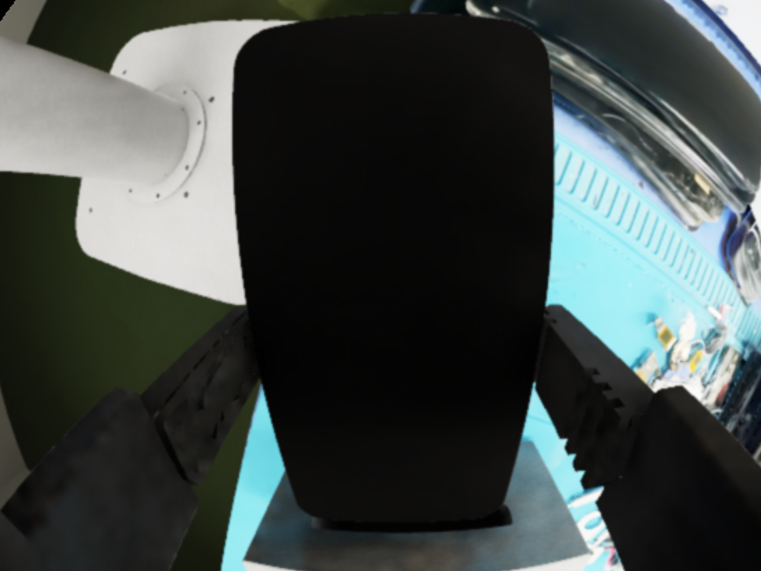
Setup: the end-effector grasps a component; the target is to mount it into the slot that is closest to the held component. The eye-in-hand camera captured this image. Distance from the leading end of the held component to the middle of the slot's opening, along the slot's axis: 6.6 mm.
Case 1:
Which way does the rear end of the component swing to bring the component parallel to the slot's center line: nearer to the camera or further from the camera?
further
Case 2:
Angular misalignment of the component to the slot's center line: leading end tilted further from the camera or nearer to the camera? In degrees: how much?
6° further
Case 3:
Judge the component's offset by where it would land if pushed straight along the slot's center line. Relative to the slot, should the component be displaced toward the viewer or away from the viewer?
Away from the viewer
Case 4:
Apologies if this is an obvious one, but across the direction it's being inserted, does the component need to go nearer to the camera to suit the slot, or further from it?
further
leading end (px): [400, 516]
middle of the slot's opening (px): [411, 520]
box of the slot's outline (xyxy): [312, 503, 511, 532]
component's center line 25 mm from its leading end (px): [399, 463]
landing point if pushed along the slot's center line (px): [400, 529]
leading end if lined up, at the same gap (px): [411, 507]
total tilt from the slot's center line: 6°
